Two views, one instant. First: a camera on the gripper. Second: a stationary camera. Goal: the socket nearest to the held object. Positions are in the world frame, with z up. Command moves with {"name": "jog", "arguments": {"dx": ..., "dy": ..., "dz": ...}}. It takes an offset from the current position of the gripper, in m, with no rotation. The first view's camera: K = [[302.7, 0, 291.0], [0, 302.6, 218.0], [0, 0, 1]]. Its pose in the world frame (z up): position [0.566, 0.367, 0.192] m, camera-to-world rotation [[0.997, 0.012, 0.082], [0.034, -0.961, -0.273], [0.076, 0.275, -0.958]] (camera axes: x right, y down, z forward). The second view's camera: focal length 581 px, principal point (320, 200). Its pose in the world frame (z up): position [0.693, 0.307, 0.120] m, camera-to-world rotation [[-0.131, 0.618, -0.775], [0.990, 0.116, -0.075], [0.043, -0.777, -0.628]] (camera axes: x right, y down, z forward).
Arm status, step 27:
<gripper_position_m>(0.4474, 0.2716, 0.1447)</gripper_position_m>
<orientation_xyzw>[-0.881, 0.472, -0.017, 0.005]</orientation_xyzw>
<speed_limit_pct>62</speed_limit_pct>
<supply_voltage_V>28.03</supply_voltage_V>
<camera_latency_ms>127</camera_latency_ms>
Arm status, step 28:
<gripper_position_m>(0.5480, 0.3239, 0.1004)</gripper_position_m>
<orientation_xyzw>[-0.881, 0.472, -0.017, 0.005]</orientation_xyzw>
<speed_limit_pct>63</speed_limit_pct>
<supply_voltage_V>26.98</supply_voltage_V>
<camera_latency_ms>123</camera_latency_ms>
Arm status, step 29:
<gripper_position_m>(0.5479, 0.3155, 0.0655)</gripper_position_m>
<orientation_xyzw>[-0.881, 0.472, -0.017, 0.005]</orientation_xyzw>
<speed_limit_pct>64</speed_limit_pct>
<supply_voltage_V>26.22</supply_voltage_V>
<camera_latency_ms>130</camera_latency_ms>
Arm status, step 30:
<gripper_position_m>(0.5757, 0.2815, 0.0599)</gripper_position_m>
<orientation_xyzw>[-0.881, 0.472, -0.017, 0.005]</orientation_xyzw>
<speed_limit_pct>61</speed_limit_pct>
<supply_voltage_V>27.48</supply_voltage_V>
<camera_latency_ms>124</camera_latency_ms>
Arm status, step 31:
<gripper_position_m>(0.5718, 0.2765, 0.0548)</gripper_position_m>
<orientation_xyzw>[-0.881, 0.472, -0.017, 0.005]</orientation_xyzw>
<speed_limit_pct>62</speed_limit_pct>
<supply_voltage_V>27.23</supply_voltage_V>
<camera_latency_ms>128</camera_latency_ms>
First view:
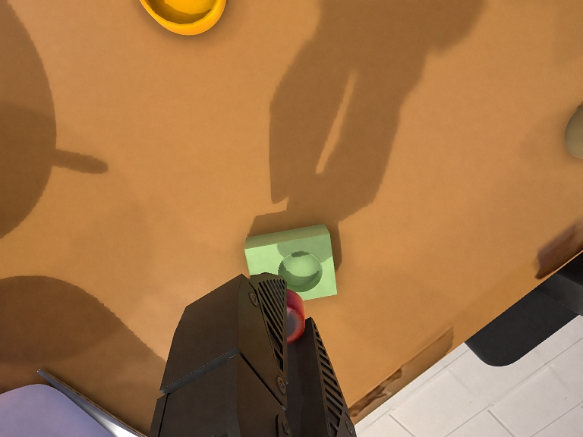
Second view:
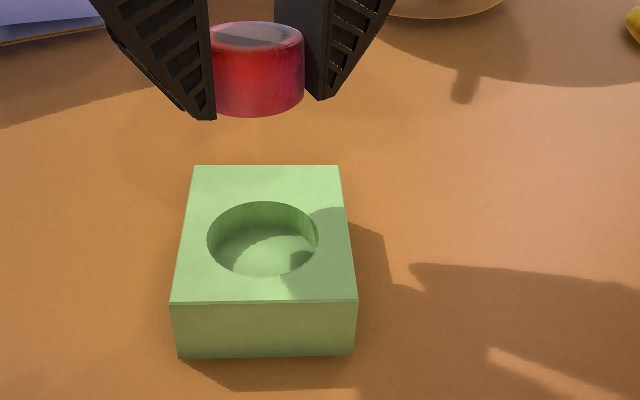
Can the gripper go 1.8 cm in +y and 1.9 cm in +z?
{"name": "jog", "arguments": {"dx": 0.0000, "dy": 0.0180, "dz": 0.0190}}
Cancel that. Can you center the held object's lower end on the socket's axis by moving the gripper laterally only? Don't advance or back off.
{"name": "jog", "arguments": {"dx": 0.0130, "dy": 0.0047, "dz": 0.0000}}
